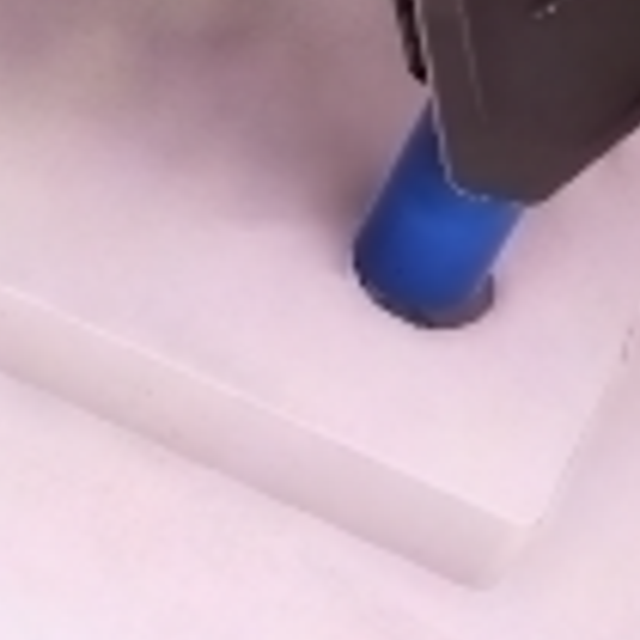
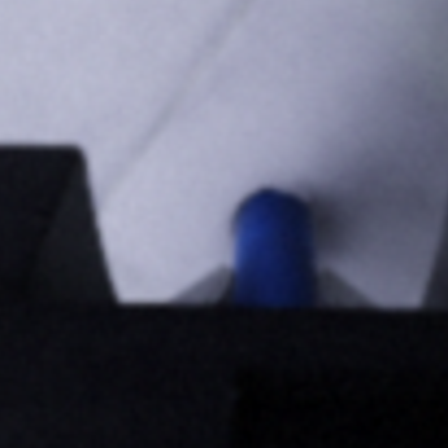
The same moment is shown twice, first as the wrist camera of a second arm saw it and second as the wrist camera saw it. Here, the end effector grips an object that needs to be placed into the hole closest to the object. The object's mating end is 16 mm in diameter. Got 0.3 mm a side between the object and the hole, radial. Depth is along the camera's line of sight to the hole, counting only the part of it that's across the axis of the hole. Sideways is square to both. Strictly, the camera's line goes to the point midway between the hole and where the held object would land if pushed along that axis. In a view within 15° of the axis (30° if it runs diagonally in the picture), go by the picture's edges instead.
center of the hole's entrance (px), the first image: [425, 275]
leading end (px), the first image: [416, 262]
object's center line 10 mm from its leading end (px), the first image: [448, 206]
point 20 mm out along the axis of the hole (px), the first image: [489, 161]
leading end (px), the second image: [275, 225]
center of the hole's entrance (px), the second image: [273, 227]
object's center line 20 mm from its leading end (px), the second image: [273, 293]
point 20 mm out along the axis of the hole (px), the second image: [270, 294]
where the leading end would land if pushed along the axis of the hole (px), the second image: [276, 220]
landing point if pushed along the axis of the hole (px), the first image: [411, 272]

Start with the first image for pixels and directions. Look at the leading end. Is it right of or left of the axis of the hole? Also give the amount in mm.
left, 1.6 mm

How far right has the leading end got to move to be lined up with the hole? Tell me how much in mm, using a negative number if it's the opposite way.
1.6

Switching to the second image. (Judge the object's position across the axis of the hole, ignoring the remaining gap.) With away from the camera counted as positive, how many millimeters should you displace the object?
1.6 mm

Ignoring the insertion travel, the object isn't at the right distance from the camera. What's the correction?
Move it farther from the camera.
